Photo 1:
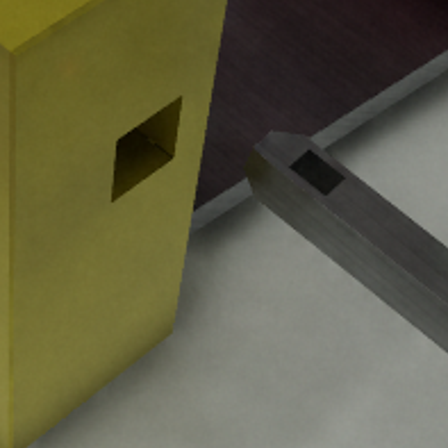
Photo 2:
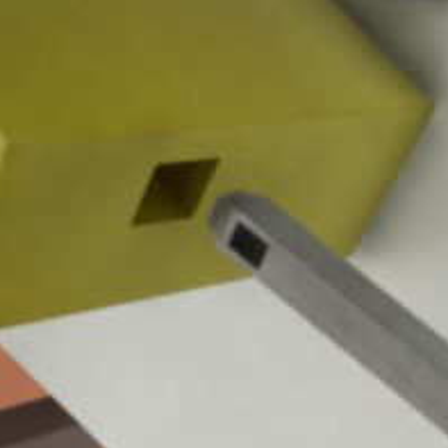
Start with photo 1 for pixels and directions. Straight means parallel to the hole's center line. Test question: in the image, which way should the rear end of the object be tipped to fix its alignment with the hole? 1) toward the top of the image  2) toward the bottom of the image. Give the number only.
1
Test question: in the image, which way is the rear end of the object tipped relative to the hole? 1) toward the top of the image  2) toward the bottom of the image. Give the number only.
2
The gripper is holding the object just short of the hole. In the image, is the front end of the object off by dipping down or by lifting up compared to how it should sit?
up
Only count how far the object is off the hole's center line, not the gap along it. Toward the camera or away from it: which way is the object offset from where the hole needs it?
Away
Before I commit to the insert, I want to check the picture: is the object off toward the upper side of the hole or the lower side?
It's off toward the upper side in the picture.
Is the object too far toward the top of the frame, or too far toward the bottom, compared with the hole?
Too far toward the top
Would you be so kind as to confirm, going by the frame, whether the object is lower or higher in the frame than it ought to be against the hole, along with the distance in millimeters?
Higher, 9.5 mm
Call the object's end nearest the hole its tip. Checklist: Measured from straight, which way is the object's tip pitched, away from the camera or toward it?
The tip is pitched 9.9° toward the camera.
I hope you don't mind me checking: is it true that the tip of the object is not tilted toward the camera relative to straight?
No
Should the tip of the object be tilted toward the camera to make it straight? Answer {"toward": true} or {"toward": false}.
{"toward": false}
